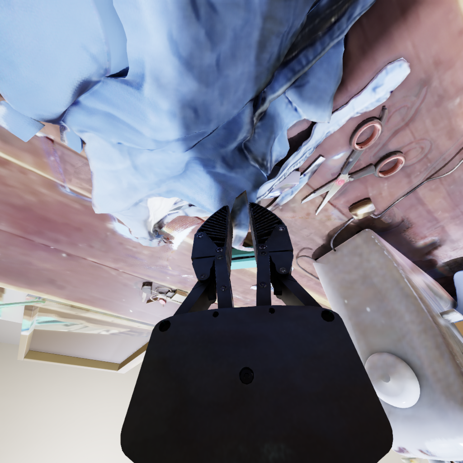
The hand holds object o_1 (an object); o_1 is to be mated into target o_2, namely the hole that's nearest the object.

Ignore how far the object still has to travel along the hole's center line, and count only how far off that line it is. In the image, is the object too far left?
No
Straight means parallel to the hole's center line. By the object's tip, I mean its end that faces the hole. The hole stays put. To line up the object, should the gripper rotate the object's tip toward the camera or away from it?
Rotate the tip 2° toward the camera.
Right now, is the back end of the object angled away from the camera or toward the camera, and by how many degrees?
Toward the camera, 2 degrees
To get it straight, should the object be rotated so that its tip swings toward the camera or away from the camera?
Toward the camera
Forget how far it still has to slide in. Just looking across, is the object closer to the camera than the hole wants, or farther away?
closer
